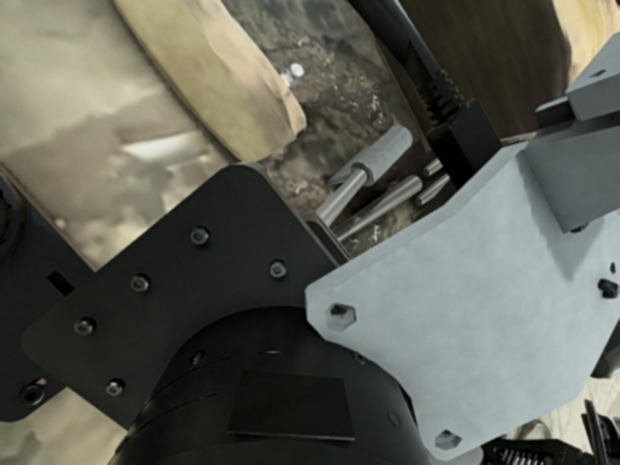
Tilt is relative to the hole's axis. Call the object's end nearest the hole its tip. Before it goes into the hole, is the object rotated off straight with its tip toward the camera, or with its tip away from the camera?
It's rotated with its tip away from the camera.

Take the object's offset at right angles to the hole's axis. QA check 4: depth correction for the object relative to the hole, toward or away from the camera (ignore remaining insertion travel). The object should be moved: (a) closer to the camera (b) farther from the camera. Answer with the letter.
b

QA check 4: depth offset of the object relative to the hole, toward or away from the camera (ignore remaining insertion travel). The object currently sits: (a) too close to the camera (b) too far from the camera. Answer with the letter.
a
